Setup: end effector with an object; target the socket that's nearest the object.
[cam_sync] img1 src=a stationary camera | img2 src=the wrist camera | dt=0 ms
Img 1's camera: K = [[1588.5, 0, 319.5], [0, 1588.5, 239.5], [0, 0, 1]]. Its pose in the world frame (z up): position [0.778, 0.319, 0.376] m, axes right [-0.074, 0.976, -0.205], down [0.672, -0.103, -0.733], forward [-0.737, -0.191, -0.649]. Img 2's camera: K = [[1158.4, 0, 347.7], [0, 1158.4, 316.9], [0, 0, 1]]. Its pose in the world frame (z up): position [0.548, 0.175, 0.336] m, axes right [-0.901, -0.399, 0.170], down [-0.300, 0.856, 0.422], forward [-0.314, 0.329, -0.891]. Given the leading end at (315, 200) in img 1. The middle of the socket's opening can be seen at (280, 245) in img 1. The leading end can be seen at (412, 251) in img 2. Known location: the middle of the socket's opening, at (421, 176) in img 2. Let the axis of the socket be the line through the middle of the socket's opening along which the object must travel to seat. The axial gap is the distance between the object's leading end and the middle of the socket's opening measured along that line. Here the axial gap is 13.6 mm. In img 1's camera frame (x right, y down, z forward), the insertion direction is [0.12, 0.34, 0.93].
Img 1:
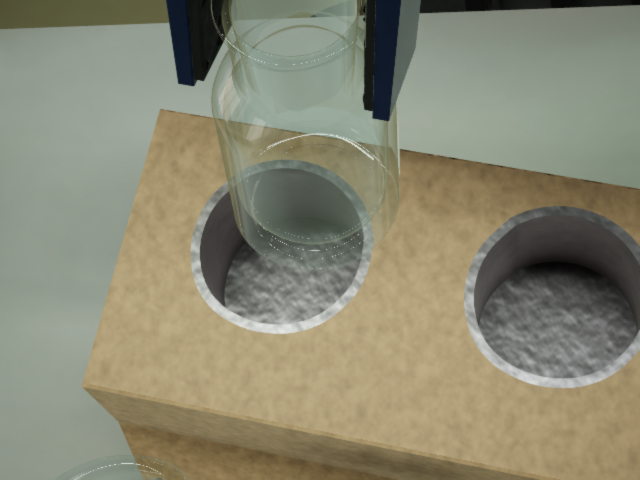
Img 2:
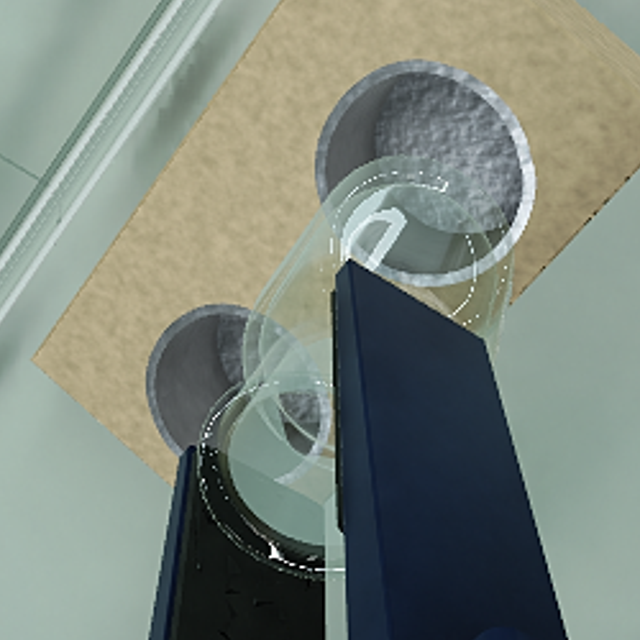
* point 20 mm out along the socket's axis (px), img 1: (269, 220)
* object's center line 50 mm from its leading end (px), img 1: (303, 97)
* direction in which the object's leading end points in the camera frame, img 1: [0.06, 0.46, 0.88]
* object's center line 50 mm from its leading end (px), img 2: (364, 358)
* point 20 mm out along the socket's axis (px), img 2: (396, 196)
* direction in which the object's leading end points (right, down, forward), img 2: [0.22, -0.43, 0.88]
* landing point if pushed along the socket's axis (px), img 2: (428, 236)
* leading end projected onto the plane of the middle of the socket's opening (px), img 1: (321, 218)
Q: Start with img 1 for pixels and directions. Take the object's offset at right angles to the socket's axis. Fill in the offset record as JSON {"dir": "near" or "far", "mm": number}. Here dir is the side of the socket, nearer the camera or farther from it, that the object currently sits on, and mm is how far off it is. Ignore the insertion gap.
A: {"dir": "far", "mm": 3.2}
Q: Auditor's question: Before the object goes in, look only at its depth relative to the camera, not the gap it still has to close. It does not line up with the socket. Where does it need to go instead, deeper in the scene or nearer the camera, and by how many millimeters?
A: Nearer the camera, 3.2 mm
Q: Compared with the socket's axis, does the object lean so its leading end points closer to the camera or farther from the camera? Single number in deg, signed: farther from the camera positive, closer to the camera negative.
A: -6
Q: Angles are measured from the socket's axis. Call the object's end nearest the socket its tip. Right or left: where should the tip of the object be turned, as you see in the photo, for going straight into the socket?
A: right
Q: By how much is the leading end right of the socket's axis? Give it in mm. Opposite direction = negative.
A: 13.2
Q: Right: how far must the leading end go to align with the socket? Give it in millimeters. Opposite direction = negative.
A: -13.2
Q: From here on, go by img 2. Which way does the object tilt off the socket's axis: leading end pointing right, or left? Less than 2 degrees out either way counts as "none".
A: left
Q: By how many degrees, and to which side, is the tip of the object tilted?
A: 6° to the left
